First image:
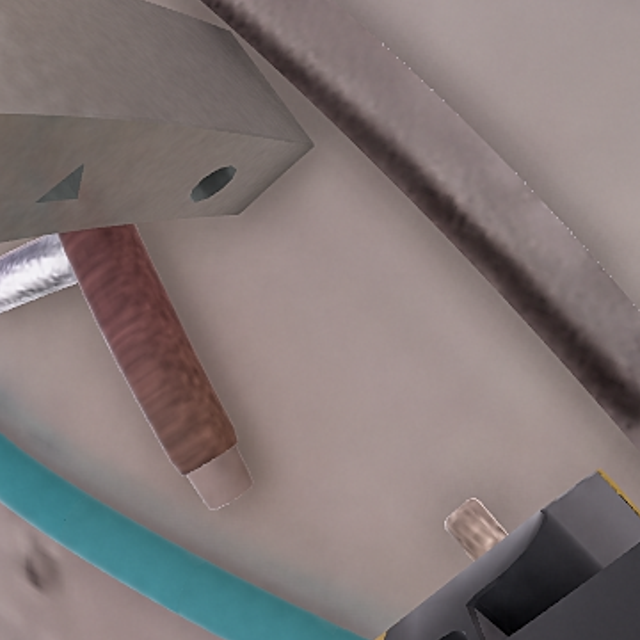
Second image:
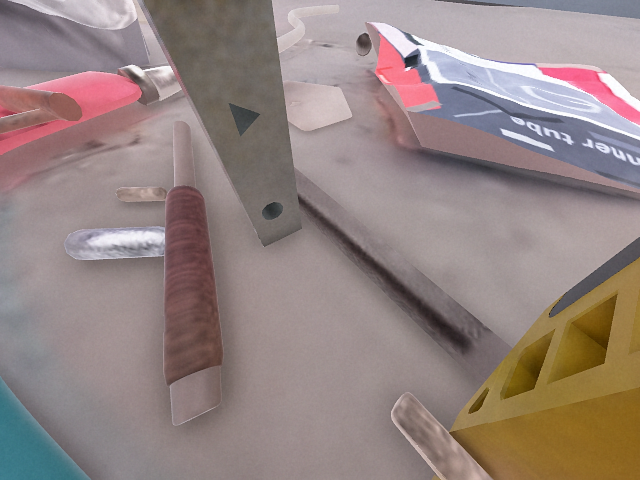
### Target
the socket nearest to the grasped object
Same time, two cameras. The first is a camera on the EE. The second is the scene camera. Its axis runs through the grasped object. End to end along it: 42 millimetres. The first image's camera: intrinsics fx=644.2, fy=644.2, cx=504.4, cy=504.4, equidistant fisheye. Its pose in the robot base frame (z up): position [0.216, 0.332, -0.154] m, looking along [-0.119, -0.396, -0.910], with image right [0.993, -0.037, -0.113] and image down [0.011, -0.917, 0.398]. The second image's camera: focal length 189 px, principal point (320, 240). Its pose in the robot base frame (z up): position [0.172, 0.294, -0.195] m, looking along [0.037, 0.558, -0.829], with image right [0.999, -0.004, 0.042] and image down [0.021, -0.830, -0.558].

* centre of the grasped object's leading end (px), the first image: (457, 508)
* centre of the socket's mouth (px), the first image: (212, 184)
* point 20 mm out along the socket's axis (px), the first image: (273, 270)
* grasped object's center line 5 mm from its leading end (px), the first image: (475, 529)
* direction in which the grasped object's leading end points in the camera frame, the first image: [-0.65, -0.76, -0.04]
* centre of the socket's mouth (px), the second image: (272, 211)
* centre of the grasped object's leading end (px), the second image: (397, 402)
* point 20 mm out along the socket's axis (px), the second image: (295, 246)
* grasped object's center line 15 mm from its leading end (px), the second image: (460, 472)
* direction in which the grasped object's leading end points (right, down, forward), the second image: [-0.66, -0.52, 0.54]
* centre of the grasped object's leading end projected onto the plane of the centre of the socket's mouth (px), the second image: (275, 214)
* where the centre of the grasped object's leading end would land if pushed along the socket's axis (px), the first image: (223, 181)
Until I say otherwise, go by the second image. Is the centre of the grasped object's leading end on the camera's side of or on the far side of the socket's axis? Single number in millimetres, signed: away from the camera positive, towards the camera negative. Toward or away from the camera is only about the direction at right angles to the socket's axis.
2.6
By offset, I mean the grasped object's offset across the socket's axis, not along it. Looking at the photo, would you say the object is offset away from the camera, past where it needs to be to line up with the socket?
Yes
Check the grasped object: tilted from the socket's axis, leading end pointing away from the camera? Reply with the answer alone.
yes
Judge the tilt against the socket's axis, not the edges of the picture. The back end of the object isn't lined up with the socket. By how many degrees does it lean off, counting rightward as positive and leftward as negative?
+12°
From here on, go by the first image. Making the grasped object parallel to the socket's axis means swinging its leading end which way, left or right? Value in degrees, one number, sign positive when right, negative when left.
4
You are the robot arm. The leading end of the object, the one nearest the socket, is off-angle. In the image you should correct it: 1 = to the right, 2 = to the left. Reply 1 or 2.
1
